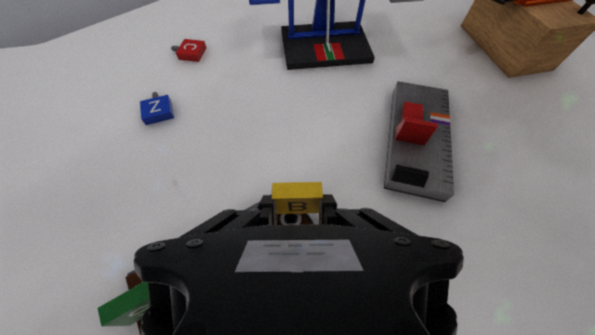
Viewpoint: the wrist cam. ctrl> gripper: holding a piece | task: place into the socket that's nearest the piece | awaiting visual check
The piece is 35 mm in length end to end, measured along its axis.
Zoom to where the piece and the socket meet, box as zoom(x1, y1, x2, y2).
zoom(240, 160, 340, 260)
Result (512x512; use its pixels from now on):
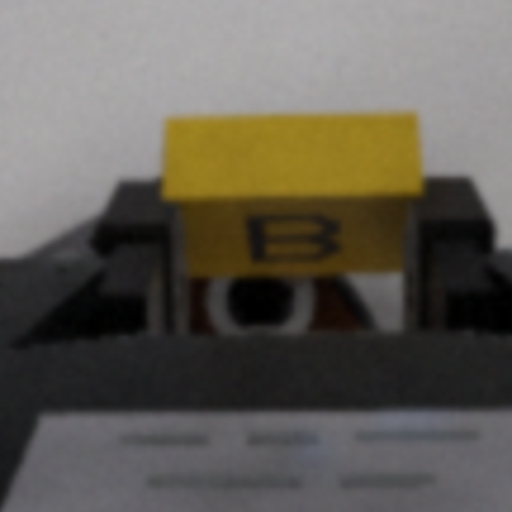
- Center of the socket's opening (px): (260, 299)
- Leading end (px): (295, 270)
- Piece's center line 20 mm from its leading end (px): (293, 209)
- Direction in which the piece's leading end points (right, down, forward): [0.01, 0.48, 0.88]
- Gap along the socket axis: 9.3 mm
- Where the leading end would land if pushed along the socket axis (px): (295, 296)
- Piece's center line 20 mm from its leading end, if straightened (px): (296, 203)

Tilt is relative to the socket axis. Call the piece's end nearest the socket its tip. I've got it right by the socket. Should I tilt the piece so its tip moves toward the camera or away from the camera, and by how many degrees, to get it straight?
Tip toward the camera, 2.0°

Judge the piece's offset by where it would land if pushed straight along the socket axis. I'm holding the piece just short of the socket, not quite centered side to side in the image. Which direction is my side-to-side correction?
Leftward.

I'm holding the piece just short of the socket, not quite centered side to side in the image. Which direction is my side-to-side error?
Rightward.
